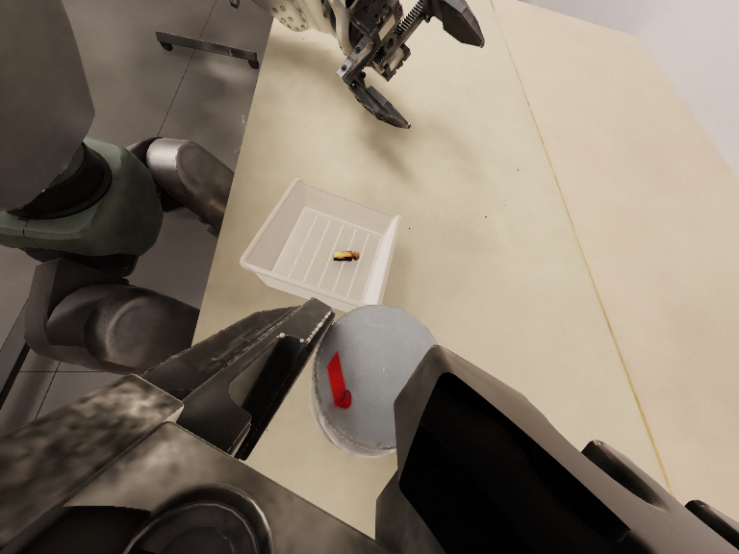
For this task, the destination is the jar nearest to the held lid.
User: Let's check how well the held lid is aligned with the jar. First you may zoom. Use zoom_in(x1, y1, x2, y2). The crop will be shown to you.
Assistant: zoom_in(250, 240, 510, 500)
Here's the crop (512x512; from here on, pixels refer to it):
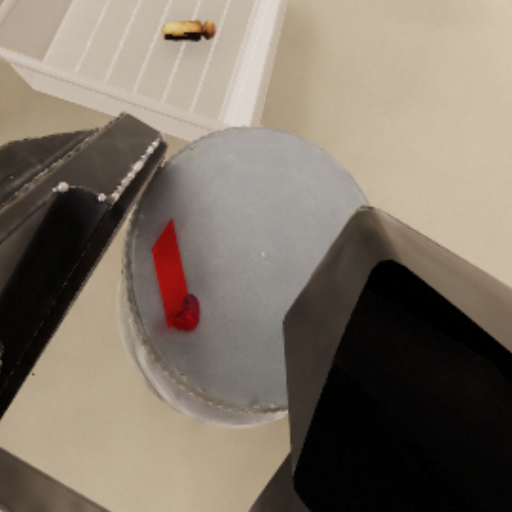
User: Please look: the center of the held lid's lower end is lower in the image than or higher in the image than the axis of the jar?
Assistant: higher
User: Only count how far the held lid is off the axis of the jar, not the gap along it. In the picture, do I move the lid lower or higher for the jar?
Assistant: Move it lower in the picture.
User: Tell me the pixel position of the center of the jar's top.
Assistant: (246, 300)
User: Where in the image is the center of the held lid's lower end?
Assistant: (251, 257)
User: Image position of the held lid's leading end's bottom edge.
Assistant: (253, 407)
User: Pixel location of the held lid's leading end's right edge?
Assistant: (367, 258)
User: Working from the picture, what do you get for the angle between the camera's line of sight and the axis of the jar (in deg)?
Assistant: 12.4 degrees
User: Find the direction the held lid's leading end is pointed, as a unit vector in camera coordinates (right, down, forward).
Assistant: [-0.24, 0.38, 0.89]
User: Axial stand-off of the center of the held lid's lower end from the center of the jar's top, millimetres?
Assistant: Hard to tell when looking along the axis: about 3 to 15 mm. A look from the side would help.
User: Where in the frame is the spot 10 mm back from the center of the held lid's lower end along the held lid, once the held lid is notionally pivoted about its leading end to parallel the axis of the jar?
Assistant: (263, 255)
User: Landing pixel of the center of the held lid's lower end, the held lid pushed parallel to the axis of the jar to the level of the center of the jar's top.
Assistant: (246, 258)
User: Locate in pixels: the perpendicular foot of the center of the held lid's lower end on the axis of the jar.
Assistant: (251, 300)
